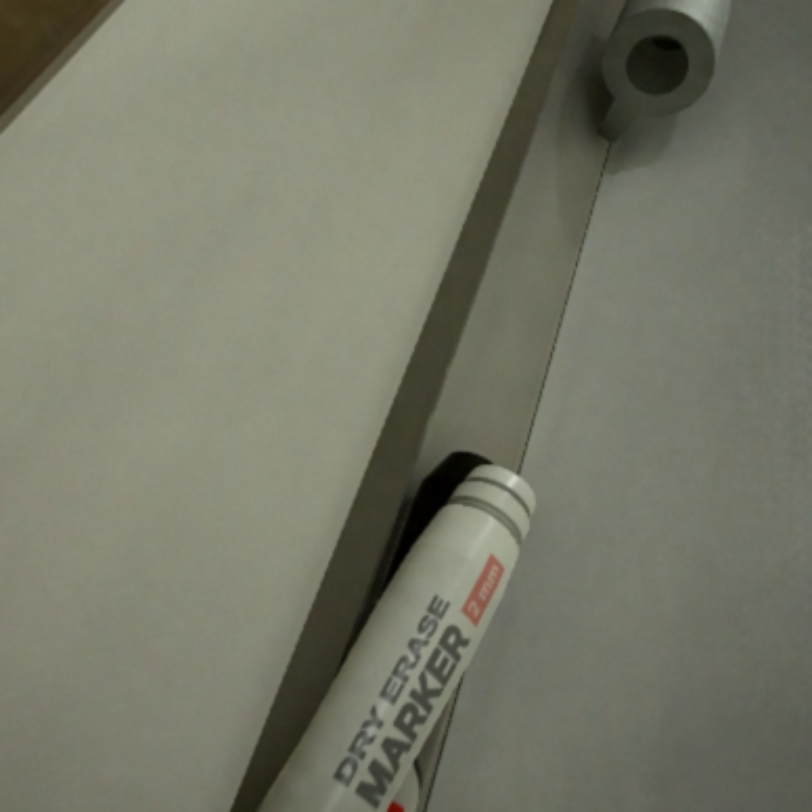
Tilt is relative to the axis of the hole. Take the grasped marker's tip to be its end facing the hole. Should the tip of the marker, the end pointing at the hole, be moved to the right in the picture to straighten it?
No
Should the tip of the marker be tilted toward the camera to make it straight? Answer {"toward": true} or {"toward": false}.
{"toward": true}
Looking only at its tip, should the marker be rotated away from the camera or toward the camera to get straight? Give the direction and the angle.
Toward the camera, 4°
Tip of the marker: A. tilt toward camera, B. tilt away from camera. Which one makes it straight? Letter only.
A
